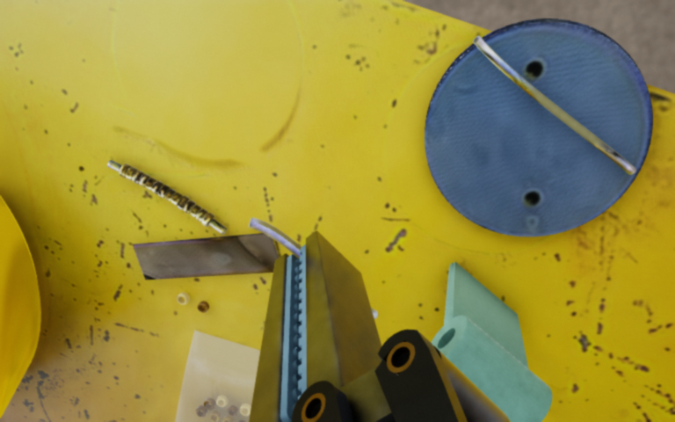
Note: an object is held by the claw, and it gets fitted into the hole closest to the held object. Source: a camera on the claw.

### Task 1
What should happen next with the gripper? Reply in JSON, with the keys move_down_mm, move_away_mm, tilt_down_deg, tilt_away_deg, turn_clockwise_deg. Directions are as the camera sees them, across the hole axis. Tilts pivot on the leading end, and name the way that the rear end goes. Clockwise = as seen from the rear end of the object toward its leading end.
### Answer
{"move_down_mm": -10.0, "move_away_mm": 0.2, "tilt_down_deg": 0, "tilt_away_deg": 23, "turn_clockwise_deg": 0}
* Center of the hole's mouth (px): [446, 338]
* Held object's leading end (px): [375, 316]
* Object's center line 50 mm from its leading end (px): [273, 232]
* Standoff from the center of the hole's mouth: 25.0 mm
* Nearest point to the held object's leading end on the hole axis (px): [393, 294]
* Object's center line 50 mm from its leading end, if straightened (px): [266, 225]
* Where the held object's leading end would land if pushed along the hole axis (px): [429, 360]
